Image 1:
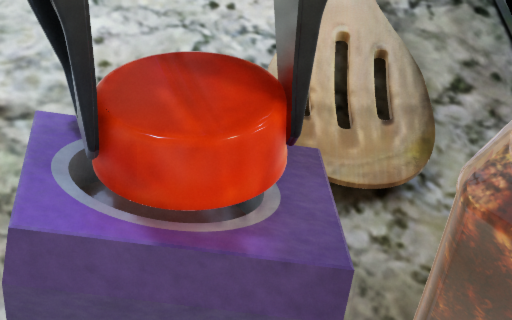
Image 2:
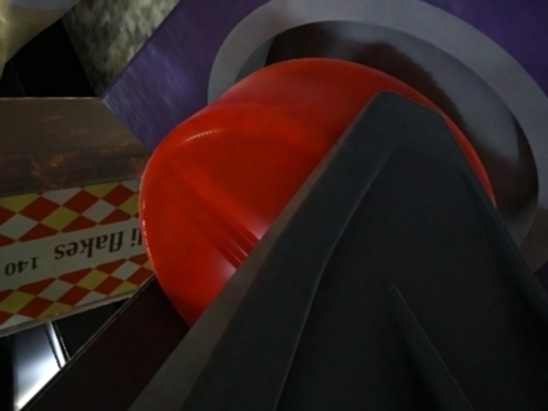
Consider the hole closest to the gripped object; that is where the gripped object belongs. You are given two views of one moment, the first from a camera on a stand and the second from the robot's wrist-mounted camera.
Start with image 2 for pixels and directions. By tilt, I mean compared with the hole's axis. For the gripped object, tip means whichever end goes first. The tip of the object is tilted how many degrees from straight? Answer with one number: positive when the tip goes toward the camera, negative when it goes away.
-12°
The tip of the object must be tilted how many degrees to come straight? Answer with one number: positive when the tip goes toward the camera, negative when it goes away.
+12°
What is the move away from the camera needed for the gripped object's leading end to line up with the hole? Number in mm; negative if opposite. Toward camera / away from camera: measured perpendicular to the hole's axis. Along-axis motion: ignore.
-6
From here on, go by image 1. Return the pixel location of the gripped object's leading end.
(190, 158)
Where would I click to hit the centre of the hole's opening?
(167, 178)
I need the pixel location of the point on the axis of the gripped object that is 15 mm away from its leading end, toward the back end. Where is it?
(189, 113)
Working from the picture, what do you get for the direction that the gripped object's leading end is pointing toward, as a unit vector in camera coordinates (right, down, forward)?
[-0.01, 0.86, 0.51]
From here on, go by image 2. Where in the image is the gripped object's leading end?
(331, 211)
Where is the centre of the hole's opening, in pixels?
(363, 173)
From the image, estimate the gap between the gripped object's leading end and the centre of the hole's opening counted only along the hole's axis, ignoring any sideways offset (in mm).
7 mm
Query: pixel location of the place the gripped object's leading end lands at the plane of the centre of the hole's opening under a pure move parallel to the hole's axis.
(346, 188)
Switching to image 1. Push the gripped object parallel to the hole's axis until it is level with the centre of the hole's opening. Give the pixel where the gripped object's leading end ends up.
(186, 178)
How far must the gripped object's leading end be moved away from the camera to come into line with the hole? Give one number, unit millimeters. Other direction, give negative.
-2
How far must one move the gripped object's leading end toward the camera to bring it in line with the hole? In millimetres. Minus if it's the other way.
+2
